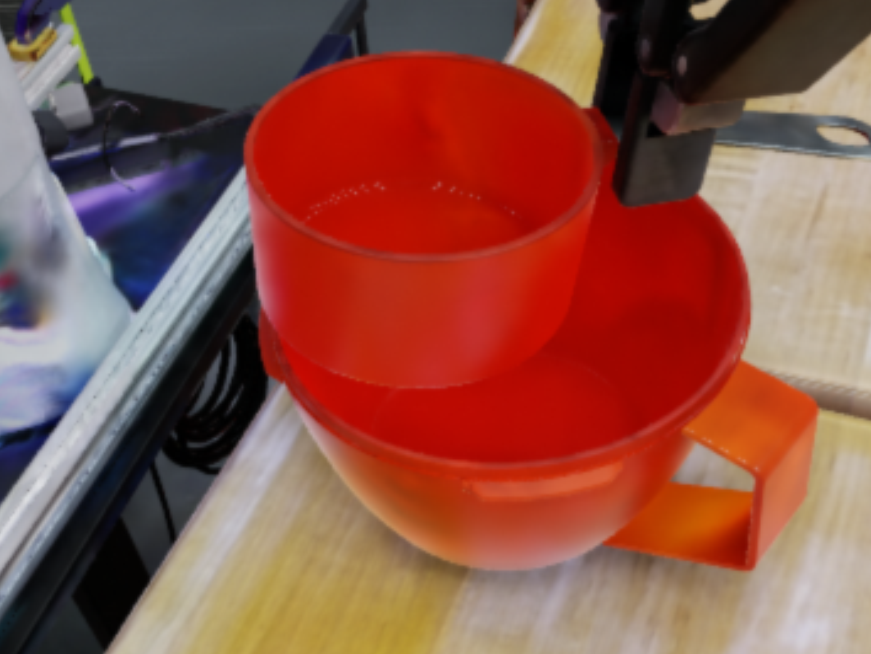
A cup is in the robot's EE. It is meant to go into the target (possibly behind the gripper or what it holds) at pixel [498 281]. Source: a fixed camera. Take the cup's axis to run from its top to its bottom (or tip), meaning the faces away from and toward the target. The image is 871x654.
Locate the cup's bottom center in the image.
(412, 279)

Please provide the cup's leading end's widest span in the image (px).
311

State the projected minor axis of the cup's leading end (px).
204

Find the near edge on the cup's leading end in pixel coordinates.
(415, 391)

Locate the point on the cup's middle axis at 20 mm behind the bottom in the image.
(415, 222)

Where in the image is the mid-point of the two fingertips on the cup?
(638, 168)

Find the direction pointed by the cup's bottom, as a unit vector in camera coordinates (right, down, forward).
[0.05, 0.66, 0.75]

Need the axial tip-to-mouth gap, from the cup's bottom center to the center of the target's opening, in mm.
16.6

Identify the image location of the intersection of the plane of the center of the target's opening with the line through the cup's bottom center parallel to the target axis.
(416, 321)

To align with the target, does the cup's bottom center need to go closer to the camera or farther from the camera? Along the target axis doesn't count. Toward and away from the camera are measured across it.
farther

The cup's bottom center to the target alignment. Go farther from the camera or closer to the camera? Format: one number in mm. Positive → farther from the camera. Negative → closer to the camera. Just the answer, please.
13.6

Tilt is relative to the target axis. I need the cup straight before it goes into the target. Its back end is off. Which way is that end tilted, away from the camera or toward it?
Away from the camera.

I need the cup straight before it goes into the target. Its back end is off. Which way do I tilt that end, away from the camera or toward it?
Toward the camera.

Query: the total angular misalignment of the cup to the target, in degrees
7
